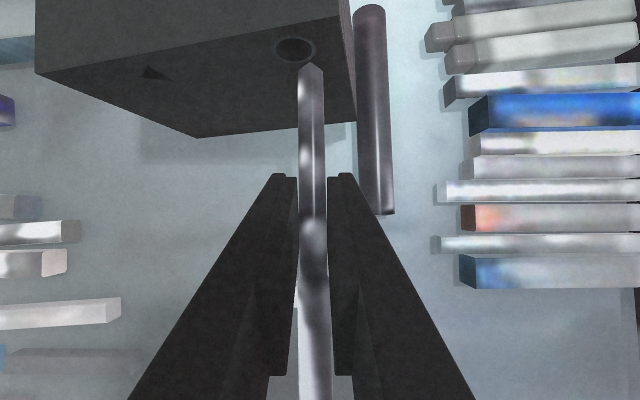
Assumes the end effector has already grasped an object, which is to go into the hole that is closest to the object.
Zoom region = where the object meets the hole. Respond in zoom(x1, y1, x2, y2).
zoom(200, 10, 360, 170)
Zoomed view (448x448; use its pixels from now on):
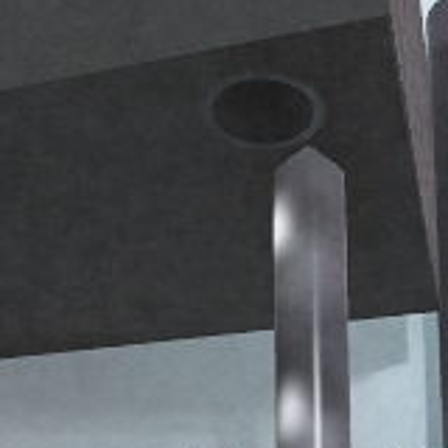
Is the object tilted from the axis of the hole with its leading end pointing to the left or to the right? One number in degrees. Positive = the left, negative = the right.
-1
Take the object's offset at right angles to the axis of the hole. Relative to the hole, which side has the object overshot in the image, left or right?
Right
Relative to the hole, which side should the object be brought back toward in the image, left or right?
Left
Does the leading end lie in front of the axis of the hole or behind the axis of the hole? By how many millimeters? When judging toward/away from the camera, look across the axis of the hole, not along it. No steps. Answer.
0.5 mm behind
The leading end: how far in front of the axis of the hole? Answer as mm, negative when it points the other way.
-0.5
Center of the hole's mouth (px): (263, 113)
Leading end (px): (308, 148)
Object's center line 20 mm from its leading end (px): (311, 323)
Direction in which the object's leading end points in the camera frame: [-0.02, -1.00, 0.05]
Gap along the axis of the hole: 3.8 mm
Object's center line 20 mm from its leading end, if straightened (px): (315, 324)
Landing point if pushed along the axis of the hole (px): (307, 116)
